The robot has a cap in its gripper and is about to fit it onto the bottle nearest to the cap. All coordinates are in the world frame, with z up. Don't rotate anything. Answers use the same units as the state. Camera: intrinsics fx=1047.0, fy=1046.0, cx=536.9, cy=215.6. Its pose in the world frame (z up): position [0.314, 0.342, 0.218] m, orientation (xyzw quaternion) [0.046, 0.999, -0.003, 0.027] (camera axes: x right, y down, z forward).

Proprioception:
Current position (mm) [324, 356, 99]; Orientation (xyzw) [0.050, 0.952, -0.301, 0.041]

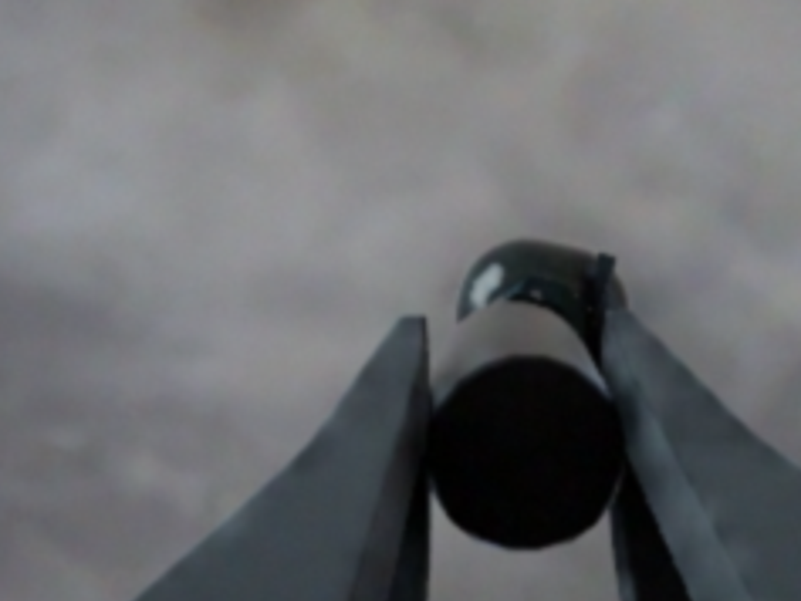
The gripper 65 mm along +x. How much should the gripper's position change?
[65, 0, 0]
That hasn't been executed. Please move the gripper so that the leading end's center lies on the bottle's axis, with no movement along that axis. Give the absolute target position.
[322, 353, 99]
